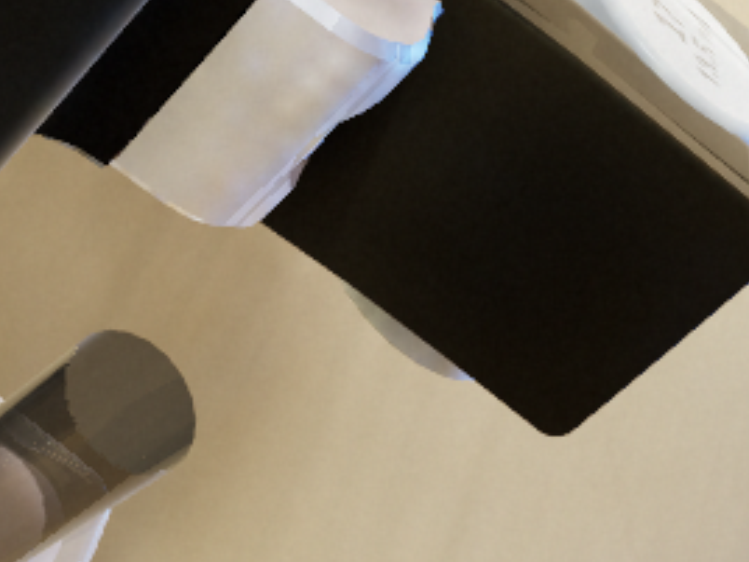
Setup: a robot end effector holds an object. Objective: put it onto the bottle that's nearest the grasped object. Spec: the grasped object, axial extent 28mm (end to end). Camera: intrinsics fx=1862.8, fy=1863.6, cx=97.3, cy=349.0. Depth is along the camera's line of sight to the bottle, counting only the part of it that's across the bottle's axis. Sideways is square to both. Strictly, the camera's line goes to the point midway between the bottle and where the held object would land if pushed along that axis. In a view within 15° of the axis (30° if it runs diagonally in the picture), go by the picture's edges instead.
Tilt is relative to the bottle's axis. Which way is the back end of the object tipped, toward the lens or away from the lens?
Away from the lens
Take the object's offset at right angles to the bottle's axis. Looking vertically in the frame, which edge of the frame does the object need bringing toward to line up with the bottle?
The top edge
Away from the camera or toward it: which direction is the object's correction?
Toward the camera.
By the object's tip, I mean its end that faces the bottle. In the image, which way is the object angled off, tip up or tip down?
Tip down
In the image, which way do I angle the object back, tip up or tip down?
Tip up
